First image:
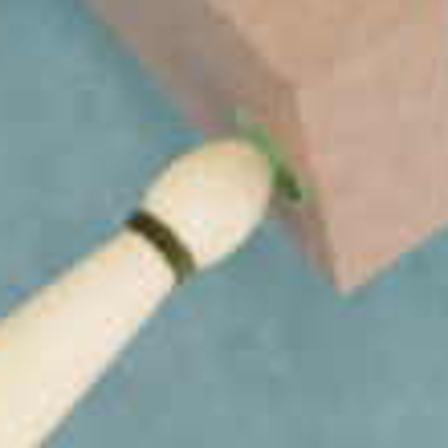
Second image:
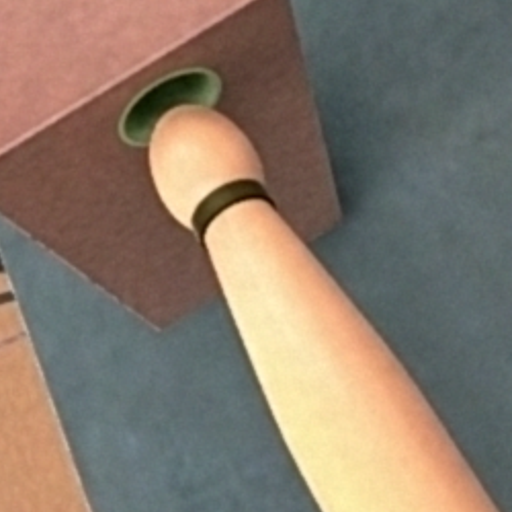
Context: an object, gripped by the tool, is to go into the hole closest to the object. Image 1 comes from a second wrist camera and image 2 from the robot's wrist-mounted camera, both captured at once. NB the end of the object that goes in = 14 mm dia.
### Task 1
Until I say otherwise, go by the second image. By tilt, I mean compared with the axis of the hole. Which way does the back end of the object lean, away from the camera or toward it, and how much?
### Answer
Toward the camera, 11 degrees.
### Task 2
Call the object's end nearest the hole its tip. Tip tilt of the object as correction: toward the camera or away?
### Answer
As correction, the tip should be tilted 11° toward the camera.
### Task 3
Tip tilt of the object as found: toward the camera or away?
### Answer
As found, the tip is tilted 11° away from the camera.
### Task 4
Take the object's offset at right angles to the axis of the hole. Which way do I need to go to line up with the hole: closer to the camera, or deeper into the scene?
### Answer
Closer to the camera.
